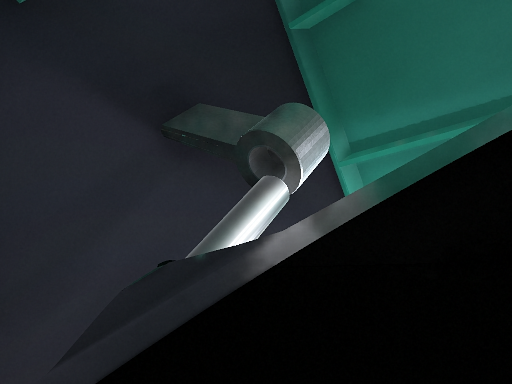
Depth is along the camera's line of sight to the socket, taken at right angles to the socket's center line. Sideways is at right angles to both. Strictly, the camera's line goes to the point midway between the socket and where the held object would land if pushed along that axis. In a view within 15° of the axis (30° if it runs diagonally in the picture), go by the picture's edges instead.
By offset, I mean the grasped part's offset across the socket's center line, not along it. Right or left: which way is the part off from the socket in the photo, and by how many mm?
Right, 6.4 mm
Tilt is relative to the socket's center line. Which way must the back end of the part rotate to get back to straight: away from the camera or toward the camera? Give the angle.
Toward the camera, 5°
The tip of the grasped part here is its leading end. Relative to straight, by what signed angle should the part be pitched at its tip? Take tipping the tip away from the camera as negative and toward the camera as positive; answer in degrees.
-5°
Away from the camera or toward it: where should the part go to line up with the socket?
Toward it
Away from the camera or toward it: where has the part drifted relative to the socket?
Away from it
